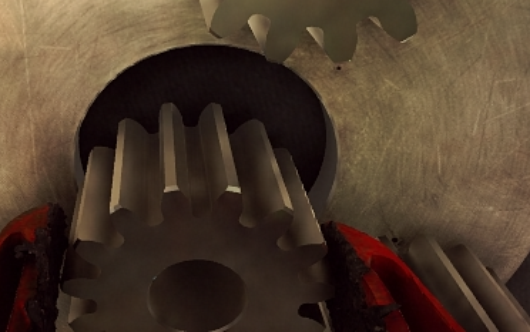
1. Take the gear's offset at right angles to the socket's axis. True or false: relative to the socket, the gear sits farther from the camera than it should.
True
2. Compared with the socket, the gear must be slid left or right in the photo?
Right
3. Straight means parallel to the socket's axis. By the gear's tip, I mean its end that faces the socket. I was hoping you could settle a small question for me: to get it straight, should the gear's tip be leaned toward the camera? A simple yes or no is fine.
No
